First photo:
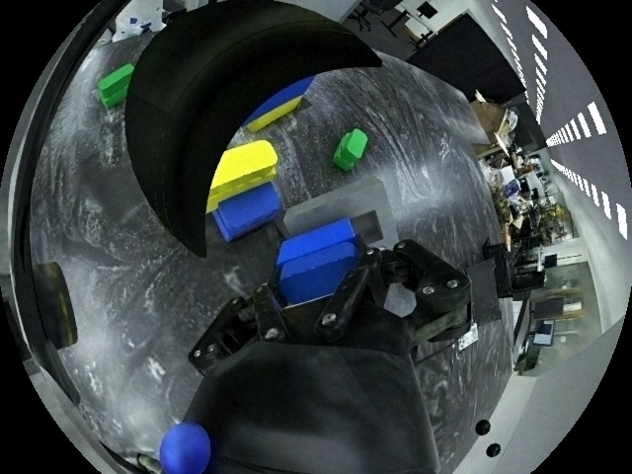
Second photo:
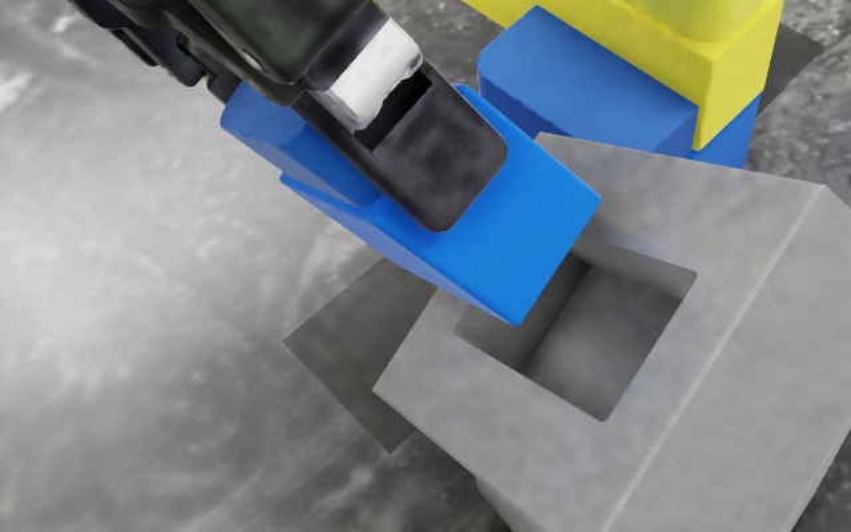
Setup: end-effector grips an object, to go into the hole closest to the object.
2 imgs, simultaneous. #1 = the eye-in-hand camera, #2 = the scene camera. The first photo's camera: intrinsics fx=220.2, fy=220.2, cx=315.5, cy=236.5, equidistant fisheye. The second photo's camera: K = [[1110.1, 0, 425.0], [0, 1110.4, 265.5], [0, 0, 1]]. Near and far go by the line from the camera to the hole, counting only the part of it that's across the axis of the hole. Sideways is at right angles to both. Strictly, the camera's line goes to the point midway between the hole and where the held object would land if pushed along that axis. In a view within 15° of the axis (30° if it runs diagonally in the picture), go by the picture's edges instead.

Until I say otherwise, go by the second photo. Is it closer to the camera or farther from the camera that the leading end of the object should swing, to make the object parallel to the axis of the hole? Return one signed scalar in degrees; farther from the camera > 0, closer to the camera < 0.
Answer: 1
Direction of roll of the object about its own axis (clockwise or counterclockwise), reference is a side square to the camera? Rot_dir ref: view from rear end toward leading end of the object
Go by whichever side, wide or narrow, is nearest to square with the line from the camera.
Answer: Counterclockwise
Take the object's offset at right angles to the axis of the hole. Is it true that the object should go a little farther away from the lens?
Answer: No
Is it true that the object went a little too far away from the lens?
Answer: Yes
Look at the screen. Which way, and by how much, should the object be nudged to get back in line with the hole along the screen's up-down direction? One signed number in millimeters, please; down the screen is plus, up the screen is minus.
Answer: +3.3 mm
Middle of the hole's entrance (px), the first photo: (348, 236)
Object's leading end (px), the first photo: (320, 244)
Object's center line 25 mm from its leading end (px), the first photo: (321, 258)
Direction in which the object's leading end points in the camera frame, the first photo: [0.00, -0.43, 0.90]
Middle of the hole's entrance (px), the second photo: (560, 306)
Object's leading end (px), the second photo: (489, 235)
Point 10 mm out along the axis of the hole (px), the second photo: (527, 282)
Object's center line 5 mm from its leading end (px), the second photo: (473, 223)
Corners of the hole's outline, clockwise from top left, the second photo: (526, 215), (700, 273), (604, 424), (451, 332)
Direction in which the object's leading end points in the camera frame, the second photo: [0.73, 0.52, 0.44]
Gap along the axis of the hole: 8.7 mm
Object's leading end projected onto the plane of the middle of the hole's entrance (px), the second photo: (516, 255)
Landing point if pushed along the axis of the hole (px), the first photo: (320, 240)
